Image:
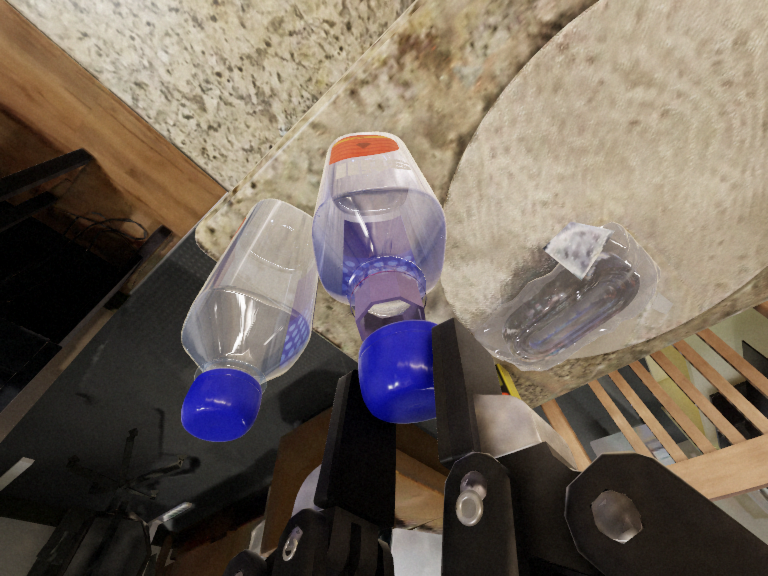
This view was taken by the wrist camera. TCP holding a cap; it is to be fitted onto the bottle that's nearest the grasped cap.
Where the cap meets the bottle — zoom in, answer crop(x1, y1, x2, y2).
crop(300, 290, 490, 480)
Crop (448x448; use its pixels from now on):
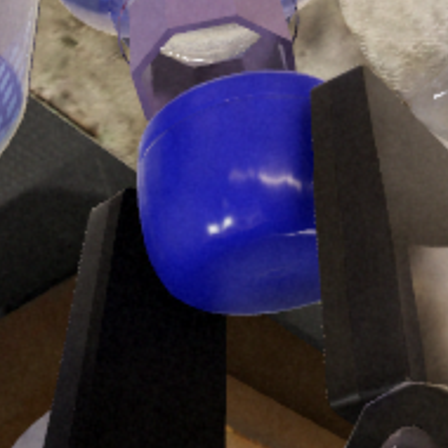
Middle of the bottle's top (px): [216, 82]
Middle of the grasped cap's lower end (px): [248, 133]
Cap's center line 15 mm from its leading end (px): [268, 234]
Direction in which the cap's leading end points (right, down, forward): [-0.12, -0.73, 0.68]
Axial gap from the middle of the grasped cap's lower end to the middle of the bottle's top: 12.4 mm
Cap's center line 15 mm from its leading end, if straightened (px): [265, 223]
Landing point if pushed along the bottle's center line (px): [237, 74]

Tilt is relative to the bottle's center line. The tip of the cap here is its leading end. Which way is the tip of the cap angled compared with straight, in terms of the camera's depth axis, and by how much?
Toward the camera, 11°

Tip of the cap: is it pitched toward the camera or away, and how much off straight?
Toward, 11°

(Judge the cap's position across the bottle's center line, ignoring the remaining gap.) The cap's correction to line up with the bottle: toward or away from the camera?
Away

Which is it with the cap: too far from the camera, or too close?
Too close to the camera, 1.0 mm.

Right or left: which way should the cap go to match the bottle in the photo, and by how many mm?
Left, 3.3 mm
